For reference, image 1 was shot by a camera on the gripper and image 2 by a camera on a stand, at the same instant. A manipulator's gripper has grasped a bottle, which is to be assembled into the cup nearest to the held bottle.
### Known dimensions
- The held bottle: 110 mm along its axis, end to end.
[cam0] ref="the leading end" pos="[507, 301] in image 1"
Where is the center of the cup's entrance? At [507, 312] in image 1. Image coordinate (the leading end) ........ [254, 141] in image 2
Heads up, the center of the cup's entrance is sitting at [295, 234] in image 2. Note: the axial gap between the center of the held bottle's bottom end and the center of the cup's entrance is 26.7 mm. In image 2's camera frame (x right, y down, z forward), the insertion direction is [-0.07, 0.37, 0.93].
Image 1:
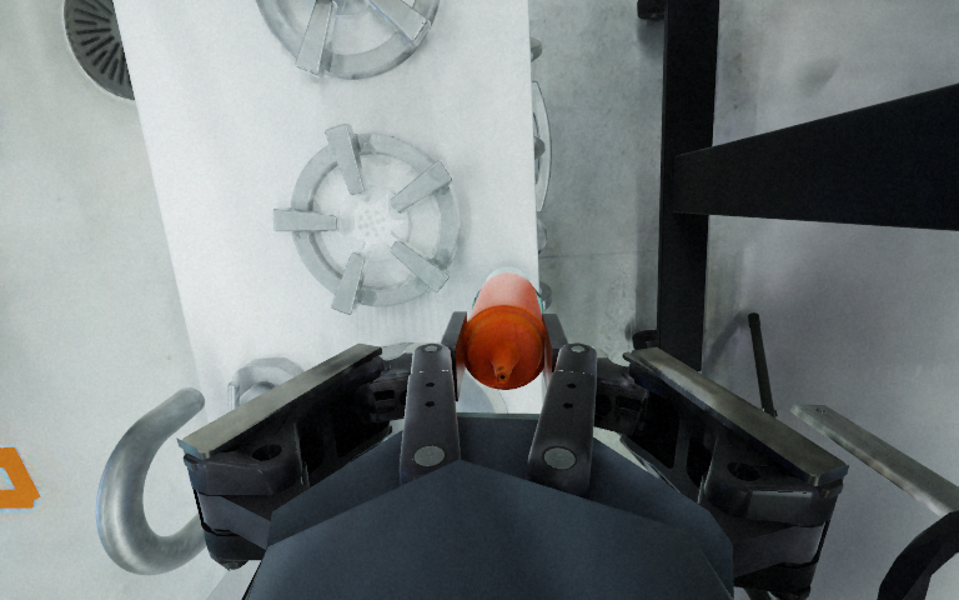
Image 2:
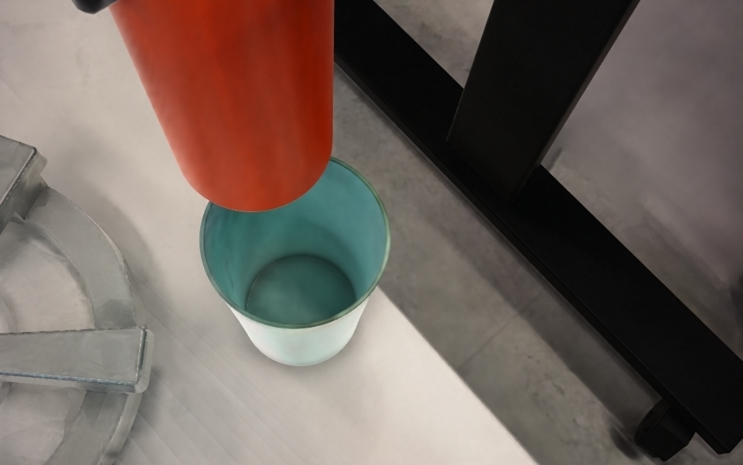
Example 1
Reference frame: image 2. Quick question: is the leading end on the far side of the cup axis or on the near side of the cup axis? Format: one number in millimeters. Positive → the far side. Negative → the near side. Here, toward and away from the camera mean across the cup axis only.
12.4

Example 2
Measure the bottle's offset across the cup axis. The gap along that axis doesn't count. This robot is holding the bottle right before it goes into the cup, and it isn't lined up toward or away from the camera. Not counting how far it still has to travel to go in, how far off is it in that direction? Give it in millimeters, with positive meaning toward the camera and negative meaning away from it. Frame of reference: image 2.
-12.4 mm

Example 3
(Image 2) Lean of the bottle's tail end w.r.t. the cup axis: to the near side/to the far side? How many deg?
0°

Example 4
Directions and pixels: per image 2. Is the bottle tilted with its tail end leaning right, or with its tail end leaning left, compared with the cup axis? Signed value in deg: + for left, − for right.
1

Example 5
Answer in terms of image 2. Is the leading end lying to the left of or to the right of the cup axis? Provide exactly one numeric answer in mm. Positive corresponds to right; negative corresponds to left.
-6.8
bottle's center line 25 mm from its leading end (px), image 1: [507, 311]
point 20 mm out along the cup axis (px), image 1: [507, 321]
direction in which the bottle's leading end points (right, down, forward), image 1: [0.08, -0.22, 0.97]
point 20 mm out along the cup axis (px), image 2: [293, 202]
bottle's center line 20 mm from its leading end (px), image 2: [244, 92]
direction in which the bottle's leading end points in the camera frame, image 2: [-0.05, 0.36, 0.93]
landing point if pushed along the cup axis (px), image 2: [263, 192]
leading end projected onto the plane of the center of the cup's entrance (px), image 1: [507, 291]

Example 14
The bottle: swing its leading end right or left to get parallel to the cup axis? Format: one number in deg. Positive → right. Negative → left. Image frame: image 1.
-1

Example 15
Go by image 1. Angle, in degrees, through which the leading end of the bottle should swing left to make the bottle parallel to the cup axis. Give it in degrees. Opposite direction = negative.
1

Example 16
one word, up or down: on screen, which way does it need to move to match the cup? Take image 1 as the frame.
down

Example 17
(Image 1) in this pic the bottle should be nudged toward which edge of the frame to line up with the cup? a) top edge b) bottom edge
b
